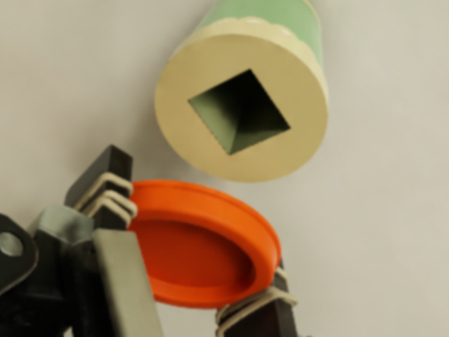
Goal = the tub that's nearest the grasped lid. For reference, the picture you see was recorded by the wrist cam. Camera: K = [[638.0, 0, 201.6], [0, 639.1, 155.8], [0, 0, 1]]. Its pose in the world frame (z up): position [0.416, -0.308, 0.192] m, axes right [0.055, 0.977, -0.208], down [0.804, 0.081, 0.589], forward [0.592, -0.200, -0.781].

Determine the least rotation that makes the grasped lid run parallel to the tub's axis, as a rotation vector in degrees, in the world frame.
[1, -13, 0]
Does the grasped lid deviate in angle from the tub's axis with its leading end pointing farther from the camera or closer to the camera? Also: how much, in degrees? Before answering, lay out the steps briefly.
Leading end at (184, 240)
10 mm back along its center line: (176, 273)
If it were straight, that would be at (174, 267)
The difference has a component of 5.5 px farther from the camera
At about 2.62 px/mm, that's 5.5 / 2.62 = 2.1 mm
Its tail end leans asin(2.1 / 10) = 12° that way, so its leading end points closer to the camera
=> 12° closer
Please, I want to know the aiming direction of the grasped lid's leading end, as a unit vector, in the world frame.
[-0.22, -0.02, -0.97]
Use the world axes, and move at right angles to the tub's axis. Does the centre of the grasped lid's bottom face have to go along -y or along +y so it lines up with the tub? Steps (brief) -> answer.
Move right ≈ 3.7 mm, along [0.28, 0.96, 0.00]
Move farther from the camera ≈ -28.6 mm, along [0.96, -0.28, 0.00]
y: 3.7 × 0.96 + -28.6 × -0.28 = 11.6 mm
=> +y
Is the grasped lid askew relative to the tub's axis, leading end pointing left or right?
left
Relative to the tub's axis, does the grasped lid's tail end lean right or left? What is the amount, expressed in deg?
5° right
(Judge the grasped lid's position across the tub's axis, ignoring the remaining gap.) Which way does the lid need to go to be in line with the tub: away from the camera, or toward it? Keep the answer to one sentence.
It needs to go toward the camera.
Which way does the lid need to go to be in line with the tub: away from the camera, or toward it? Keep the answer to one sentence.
It needs to go toward the camera.
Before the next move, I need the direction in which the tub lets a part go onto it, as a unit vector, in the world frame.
[0.00, 0.00, -1.00]
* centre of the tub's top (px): (238, 114)
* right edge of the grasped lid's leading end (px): (277, 263)
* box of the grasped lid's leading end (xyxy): [89, 179, 281, 289]
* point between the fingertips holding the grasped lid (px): (177, 211)
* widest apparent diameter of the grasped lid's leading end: 195 px
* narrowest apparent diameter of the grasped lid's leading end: 104 px
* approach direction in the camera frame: [0.21, -0.59, 0.78]
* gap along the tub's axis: 22.4 mm
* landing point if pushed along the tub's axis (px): (201, 187)
